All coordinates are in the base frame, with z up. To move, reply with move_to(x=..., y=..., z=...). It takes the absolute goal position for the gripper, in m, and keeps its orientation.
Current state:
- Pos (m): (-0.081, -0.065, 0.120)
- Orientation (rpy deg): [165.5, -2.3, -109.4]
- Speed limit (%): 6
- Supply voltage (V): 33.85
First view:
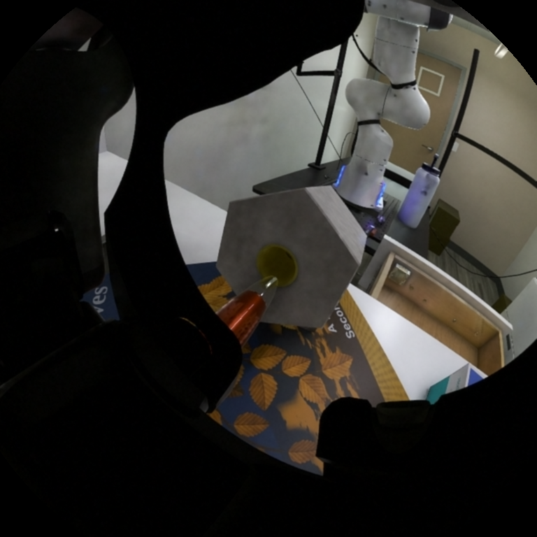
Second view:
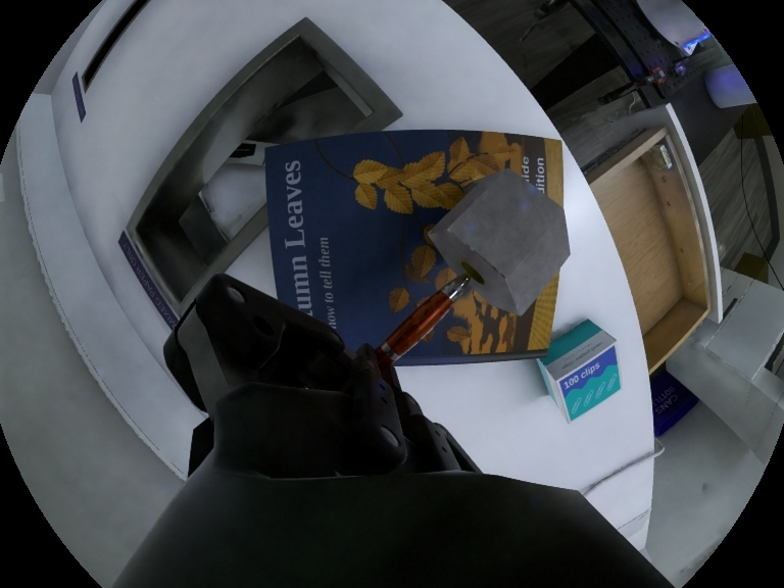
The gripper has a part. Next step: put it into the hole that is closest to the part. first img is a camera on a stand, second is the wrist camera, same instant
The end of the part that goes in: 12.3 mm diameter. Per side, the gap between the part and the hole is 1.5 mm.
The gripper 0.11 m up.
move_to(x=-0.081, y=-0.065, z=0.230)
